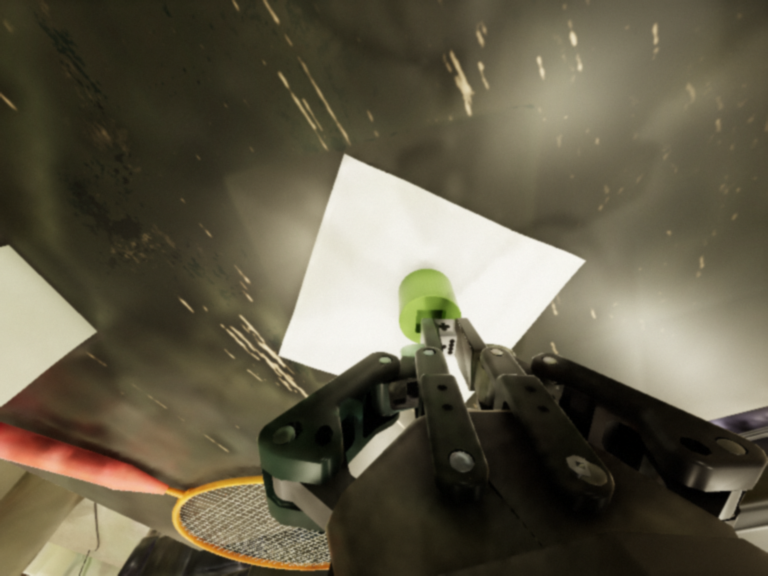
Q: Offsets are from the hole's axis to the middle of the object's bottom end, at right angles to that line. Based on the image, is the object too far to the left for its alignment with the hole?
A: No
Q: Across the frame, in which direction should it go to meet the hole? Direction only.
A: left
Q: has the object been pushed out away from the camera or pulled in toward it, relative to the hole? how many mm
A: pushed out away from the camera, 4.4 mm
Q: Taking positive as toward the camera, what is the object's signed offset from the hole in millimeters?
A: -4.4 mm
